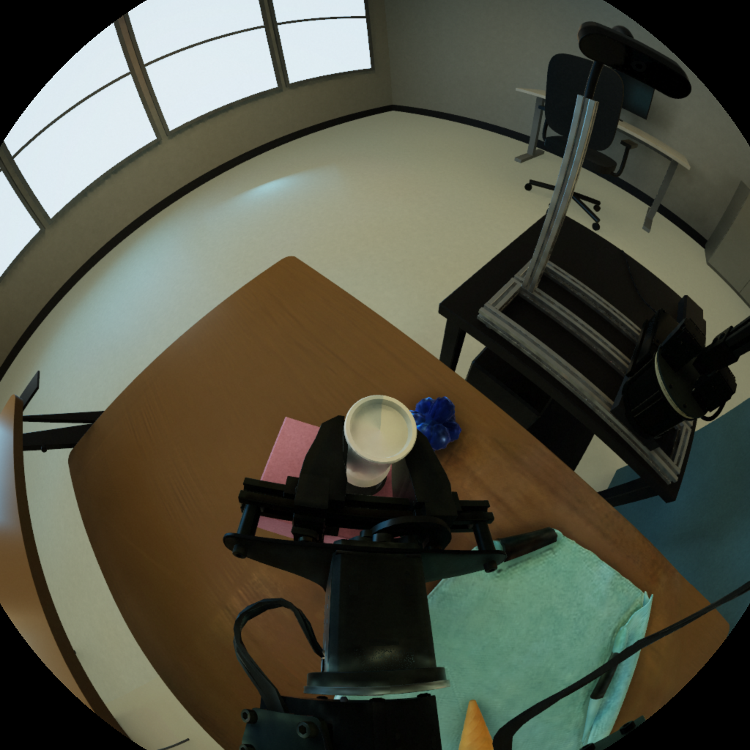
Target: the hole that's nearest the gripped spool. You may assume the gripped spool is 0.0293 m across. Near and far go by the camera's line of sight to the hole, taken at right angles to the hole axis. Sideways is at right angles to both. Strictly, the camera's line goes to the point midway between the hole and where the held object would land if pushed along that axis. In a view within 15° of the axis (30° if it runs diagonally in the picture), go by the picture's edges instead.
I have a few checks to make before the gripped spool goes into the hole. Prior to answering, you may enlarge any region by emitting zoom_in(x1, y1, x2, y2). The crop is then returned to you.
zoom_in(270, 370, 470, 570)
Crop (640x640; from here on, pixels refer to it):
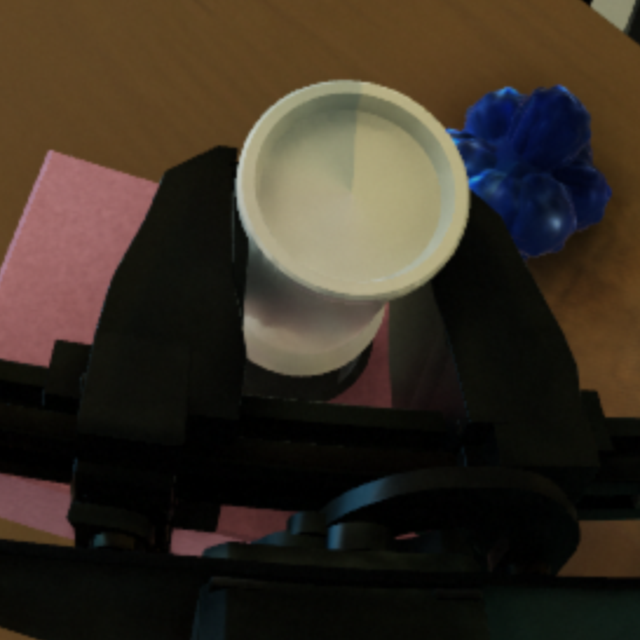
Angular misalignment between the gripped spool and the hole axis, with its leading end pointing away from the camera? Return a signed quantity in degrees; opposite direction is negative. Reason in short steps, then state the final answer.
Leading end at [298, 291]
30 mm back along its center line: [329, 235]
If it were straight, that would be at [350, 191]
The difference has a component of 43.6 px towards the camera
At about 5.55 px/mm, that's 43.6 / 5.55 = 7.9 mm
Its tail end leans asin(7.9 / 30) = 15° that way, so its leading end points away from the camera
So: 15
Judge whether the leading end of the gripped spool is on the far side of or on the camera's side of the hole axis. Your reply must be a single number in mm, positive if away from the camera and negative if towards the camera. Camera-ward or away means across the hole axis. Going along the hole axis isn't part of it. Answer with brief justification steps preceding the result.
Leading end at [298, 291], hole at [282, 320]
Gap along the axis ≈ 10.2 mm
Pushed straight in, it lands at [284, 318]
Its miss has a component of 2.5 px away from the camera
Scale that way ≈ 4.82 px/mm
Offset = 2.5 / 4.82 = 0.5 mm
So: 0.5
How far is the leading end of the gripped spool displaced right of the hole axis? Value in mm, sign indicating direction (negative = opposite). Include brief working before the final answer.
Leading end at [298, 291], hole at [282, 320]
Gap along the axis ≈ 10.2 mm
Pushed straight in, it lands at [284, 318]
Its miss has a component of 1.5 px right
Scale that way ≈ 5.68 px/mm
Offset = 1.5 / 5.68 = 0.3 mm
So: 0.3
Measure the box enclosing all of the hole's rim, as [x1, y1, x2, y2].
[197, 248, 363, 398]
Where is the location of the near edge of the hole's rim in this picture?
[246, 387]
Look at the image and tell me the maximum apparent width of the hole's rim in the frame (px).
171
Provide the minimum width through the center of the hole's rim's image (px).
144
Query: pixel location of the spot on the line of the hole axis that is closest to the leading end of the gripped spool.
[296, 293]
